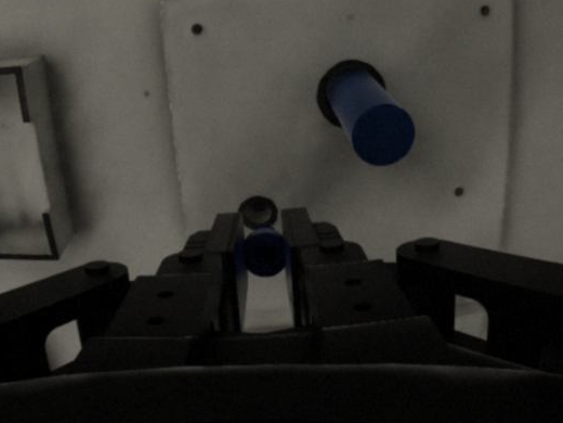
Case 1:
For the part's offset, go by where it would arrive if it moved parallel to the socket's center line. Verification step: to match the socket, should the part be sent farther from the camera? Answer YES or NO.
NO

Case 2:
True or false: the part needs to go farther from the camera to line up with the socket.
False

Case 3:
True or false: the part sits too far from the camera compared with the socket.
True

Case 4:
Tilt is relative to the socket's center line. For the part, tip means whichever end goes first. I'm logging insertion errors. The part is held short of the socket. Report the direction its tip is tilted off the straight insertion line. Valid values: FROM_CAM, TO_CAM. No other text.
FROM_CAM

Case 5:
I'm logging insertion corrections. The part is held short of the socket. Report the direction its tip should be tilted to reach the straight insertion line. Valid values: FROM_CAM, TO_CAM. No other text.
TO_CAM

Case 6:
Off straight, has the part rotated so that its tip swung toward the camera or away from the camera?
Away from the camera

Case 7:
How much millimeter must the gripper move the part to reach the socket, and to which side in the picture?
1.9 mm to the left

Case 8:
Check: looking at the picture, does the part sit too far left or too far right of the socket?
Too far right

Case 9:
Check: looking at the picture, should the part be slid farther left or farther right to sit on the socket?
Farther left
